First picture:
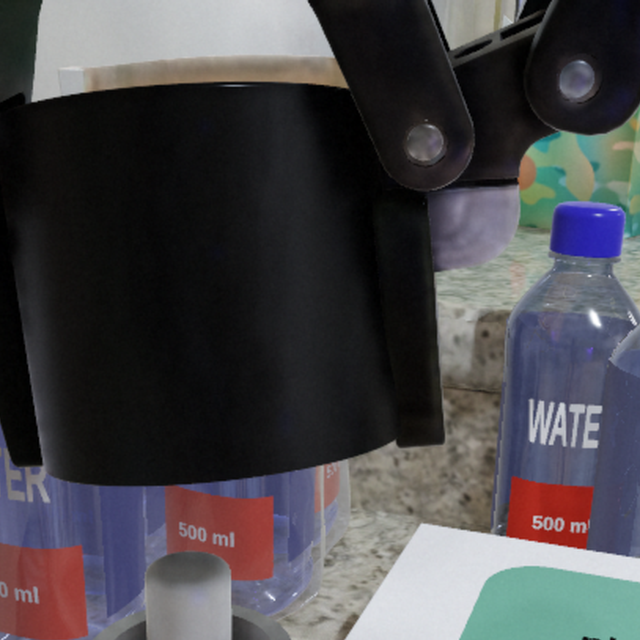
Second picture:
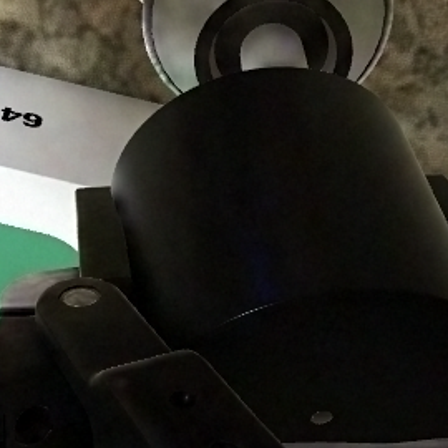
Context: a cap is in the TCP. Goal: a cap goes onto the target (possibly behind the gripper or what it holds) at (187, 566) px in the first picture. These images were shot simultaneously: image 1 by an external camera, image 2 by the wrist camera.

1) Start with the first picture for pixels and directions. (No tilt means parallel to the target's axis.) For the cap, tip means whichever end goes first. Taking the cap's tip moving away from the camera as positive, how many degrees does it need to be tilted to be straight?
10°
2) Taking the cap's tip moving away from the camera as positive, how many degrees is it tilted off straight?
-10°
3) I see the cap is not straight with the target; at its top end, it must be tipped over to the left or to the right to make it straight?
It must be tipped to the right.
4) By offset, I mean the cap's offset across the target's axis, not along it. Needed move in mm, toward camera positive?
10.0 mm
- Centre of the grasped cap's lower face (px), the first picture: (228, 444)
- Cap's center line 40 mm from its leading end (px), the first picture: (196, 162)
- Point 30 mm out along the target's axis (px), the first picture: (181, 360)
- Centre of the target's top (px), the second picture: (278, 92)
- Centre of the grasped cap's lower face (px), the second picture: (258, 187)
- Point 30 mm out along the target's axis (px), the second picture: (294, 184)
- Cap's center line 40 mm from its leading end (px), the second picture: (310, 378)
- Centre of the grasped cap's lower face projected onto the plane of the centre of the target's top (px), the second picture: (253, 144)
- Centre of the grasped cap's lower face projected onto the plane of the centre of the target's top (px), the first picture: (229, 534)
